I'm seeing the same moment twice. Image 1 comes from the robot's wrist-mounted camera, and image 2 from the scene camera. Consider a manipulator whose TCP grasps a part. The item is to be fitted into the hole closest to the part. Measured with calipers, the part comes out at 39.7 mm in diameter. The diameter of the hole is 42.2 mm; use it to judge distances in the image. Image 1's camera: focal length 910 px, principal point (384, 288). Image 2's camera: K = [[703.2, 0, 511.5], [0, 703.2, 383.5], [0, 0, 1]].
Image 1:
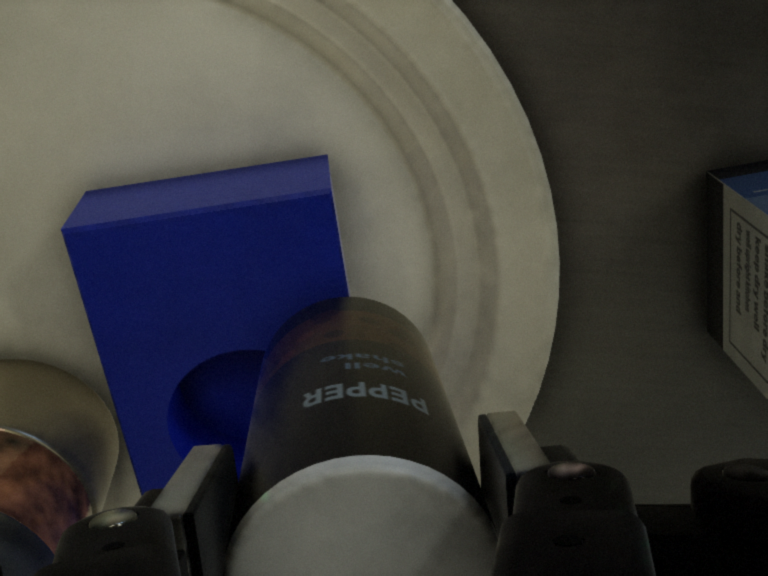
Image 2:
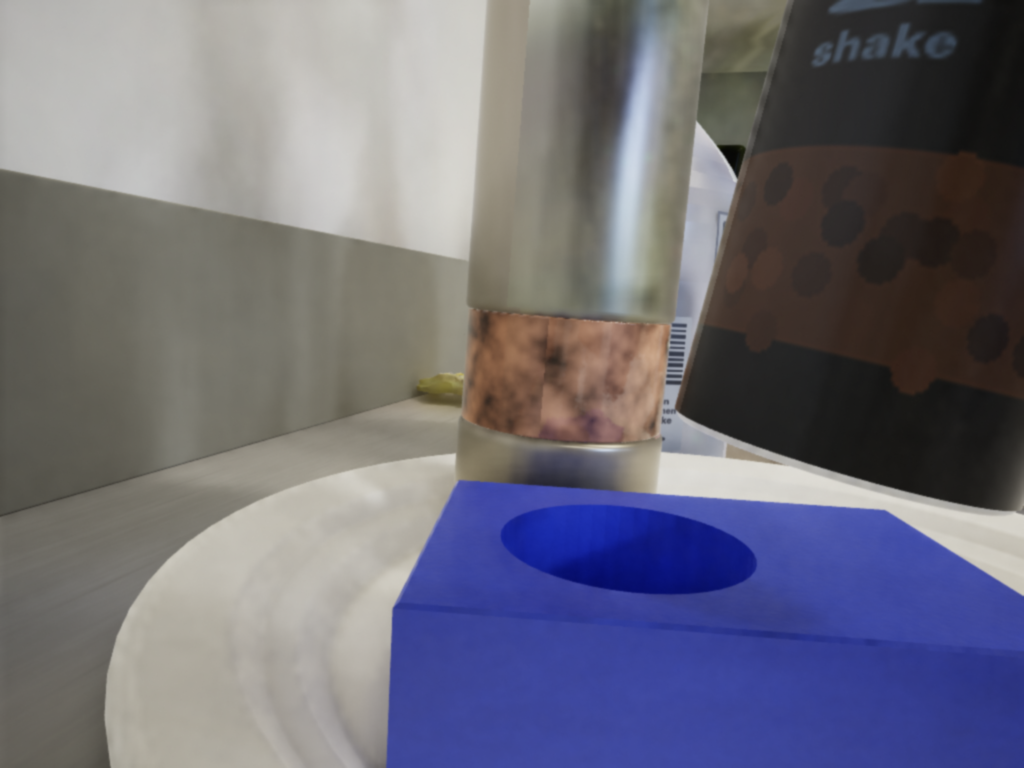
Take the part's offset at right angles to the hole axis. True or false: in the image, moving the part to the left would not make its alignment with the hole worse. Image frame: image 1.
True

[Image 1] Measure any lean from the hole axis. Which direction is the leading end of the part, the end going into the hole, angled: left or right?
right

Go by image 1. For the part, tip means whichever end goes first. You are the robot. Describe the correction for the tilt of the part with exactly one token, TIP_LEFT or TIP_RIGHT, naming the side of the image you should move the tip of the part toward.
TIP_LEFT

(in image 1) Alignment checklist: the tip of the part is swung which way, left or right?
right

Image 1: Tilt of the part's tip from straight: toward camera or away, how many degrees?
Away, 10°

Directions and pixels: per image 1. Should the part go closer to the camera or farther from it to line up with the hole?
Farther

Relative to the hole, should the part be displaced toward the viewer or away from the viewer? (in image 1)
Away from the viewer

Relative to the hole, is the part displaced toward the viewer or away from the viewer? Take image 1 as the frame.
Toward the viewer
